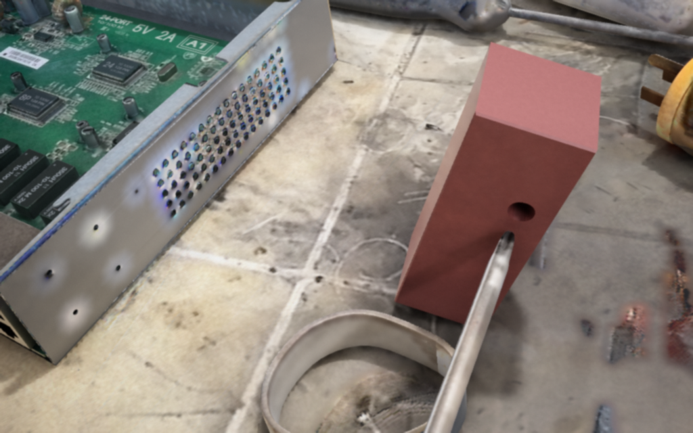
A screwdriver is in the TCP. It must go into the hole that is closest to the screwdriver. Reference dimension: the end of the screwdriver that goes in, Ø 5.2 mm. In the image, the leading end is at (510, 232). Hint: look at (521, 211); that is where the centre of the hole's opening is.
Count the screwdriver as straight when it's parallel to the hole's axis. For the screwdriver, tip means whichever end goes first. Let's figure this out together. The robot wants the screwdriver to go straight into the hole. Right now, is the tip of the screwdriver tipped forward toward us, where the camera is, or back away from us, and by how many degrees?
Back away from us, 4 degrees.
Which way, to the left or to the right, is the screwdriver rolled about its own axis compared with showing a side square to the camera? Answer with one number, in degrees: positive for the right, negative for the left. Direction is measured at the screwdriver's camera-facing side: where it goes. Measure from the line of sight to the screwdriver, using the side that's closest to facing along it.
0
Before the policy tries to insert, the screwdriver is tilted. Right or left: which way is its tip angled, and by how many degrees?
Right, 8 degrees
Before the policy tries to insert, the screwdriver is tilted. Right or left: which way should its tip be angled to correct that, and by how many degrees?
Left, 8 degrees
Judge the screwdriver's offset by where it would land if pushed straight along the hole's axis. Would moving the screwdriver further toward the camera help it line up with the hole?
Yes
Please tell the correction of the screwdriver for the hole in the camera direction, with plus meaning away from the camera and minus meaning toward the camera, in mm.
-7 mm
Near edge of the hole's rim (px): (522, 202)
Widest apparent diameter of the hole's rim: 28 px
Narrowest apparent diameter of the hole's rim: 19 px
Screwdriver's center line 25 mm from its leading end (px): (484, 300)
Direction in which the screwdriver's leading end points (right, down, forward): [0.39, -0.65, 0.65]
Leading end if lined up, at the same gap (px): (520, 215)
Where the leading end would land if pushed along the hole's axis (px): (510, 229)
